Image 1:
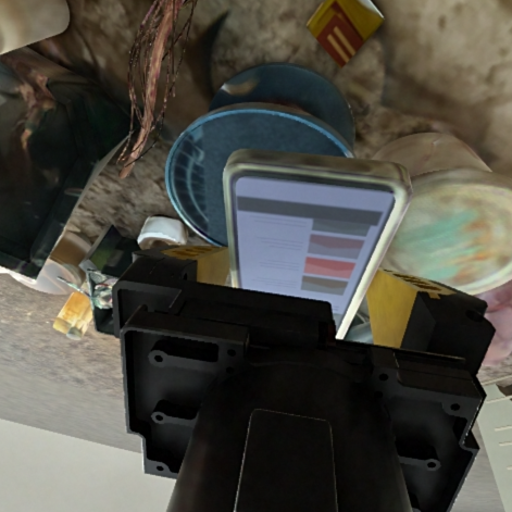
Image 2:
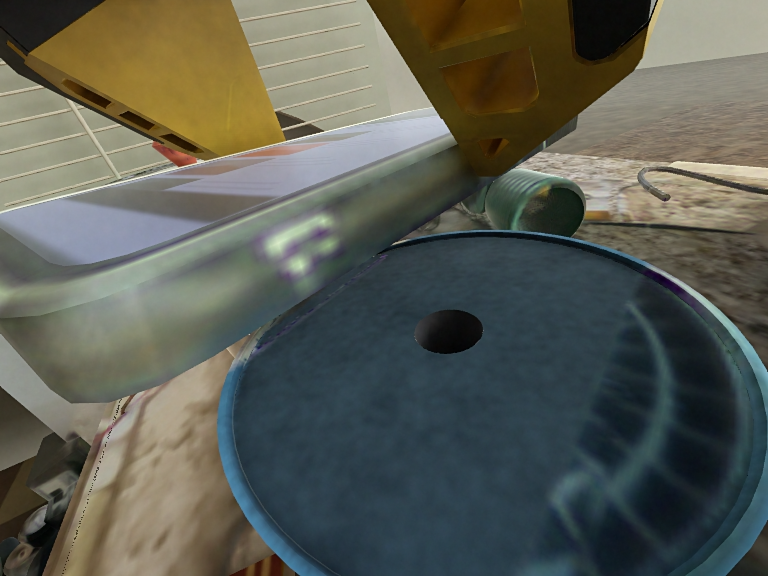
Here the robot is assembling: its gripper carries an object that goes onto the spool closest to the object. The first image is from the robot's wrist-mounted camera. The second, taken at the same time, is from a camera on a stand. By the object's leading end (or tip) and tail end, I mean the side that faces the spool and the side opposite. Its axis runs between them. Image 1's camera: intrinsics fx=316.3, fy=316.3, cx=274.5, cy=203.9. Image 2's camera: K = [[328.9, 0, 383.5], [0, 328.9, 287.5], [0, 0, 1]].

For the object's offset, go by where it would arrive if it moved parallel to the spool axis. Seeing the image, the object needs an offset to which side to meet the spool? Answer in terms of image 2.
The right
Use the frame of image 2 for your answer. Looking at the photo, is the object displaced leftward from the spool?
Yes
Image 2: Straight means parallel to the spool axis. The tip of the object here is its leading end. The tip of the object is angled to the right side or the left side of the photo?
It is angled to the left side.
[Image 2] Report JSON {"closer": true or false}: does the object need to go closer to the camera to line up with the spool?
{"closer": true}
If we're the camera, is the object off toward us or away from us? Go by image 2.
away from us
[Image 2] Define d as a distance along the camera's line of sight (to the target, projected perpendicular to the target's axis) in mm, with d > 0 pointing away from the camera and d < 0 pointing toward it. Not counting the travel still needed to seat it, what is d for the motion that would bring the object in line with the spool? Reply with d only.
-29
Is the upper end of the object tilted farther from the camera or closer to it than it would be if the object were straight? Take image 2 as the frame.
farther
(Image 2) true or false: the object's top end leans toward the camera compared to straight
false
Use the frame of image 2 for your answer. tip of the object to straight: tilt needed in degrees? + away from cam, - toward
+2.6°
